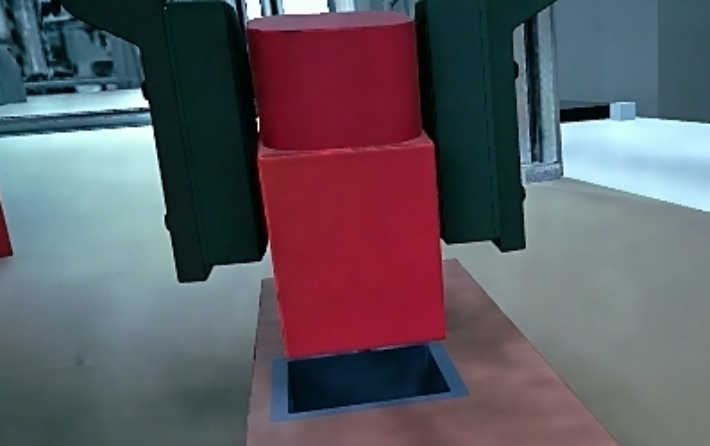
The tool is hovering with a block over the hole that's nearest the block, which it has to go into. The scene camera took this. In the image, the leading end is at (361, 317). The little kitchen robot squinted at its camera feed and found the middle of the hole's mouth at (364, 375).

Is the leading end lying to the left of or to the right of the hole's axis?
right
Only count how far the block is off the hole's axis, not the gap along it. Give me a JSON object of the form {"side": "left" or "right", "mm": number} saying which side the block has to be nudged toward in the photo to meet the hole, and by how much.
{"side": "left", "mm": 1}
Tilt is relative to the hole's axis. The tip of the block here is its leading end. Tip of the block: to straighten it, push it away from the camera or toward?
Toward
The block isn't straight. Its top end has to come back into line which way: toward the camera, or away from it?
away
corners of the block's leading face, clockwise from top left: (284, 297), (423, 282), (447, 339), (286, 359)
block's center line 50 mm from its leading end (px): (334, 68)
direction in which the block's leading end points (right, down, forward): [0.02, 0.89, 0.45]
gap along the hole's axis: 13 mm
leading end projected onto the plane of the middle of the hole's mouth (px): (367, 376)
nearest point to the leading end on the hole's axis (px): (357, 317)
